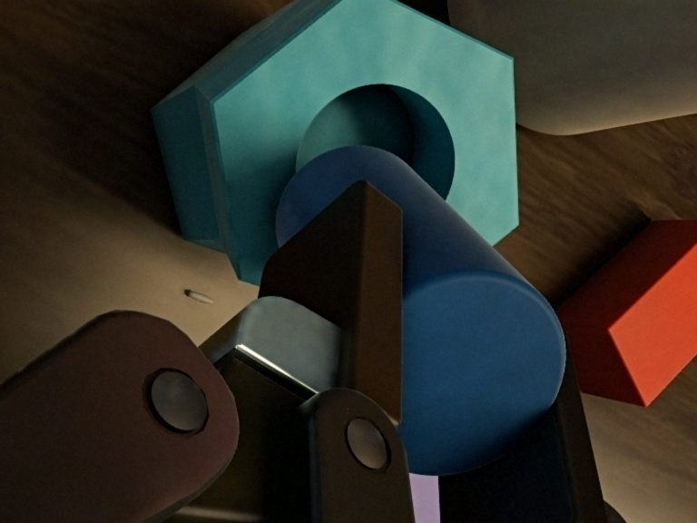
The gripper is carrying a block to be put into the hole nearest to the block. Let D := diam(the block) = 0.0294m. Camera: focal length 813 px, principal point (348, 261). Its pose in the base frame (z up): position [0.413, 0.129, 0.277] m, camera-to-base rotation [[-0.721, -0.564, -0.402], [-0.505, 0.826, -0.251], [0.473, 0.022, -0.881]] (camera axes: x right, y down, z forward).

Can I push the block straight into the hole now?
Not yet. Swing the block's back end 3 degrees to the right and 4 degrees toward the top of the picture, pivoting on its leading end. Shift the block 6 mm to the right and 9 mm toward the top of the picture. Then guide it straight in.
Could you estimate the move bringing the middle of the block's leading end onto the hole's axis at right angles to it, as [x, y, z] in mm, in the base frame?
[1.3, -9.9, 3.6]
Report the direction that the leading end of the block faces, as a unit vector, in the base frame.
[0.01, -0.43, -0.90]
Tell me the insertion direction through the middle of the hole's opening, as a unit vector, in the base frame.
[0.00, -0.34, -0.94]
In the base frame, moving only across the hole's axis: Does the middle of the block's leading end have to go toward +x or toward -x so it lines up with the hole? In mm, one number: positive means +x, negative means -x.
1
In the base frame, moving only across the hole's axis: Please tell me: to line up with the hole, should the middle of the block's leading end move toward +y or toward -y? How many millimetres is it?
10 mm -y
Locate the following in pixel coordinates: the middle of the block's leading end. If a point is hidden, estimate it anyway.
(352, 219)
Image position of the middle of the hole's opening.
(377, 168)
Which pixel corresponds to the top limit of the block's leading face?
(353, 143)
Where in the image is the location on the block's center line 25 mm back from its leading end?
(386, 271)
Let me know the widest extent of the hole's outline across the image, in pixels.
168
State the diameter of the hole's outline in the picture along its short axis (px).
155
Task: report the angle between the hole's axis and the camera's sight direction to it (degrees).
21
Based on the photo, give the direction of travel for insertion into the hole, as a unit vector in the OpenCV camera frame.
[-0.27, -0.30, 0.91]
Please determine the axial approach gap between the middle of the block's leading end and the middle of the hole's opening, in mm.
3
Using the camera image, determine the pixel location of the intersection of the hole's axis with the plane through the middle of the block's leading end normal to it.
(382, 172)
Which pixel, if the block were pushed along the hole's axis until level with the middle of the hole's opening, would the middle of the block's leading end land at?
(347, 215)
